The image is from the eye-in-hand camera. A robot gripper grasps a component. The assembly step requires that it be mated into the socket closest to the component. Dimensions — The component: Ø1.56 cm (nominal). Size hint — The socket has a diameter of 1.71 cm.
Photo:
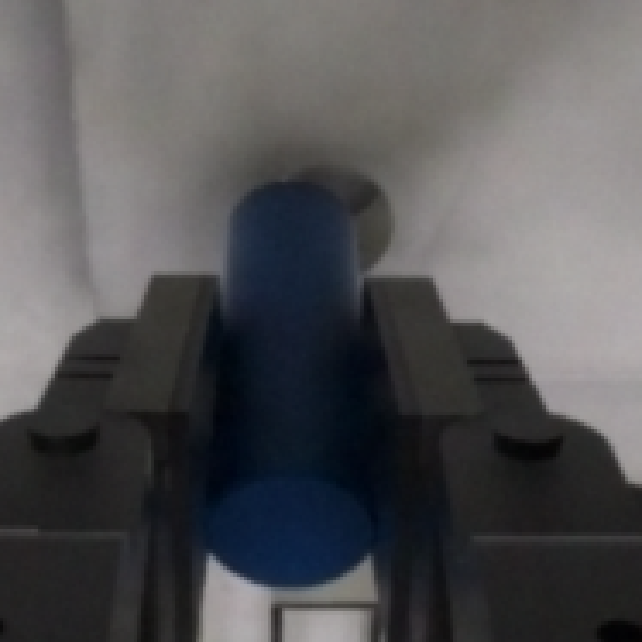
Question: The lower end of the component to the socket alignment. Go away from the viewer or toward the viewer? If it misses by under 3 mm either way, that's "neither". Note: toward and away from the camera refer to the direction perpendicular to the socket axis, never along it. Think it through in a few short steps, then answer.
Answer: Leading end at [291, 234], socket at [324, 227]
Gap along the axis ≈ 4.1 mm
Pushed straight in, it lands at [290, 215]
Its miss has a component of 12.4 px toward the viewer
Scale that way ≈ 6.76 px/mm
Offset = 12.4 / 6.76 = 1.8 mm
=> neither
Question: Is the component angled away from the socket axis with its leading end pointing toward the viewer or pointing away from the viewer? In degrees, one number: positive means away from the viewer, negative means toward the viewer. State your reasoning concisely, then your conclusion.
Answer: Leading end at [291, 234]
30 mm back along its center line: [290, 396]
If it were straight, that would be at [293, 401]
The difference has a component of 4.5 px toward the viewer
At about 7.43 px/mm, that's 4.5 / 7.43 = 0.6 mm
Its rear end leans asin(0.6 / 30) = 1° that way, so its leading end points away from the viewer
=> 1
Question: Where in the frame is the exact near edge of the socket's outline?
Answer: [322, 167]
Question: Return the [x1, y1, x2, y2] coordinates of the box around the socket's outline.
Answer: [255, 167, 393, 282]
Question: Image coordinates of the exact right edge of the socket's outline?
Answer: [394, 224]
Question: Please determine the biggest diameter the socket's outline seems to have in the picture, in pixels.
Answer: 139
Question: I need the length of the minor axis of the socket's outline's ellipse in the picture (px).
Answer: 115
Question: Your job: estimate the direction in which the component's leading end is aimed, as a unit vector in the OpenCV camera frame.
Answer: [0.03, -0.58, 0.82]
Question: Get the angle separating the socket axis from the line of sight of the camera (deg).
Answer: 34
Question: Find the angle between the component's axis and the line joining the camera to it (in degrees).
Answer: 33
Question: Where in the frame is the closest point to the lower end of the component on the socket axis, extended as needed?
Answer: [325, 245]
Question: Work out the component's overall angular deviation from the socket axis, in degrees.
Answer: 1
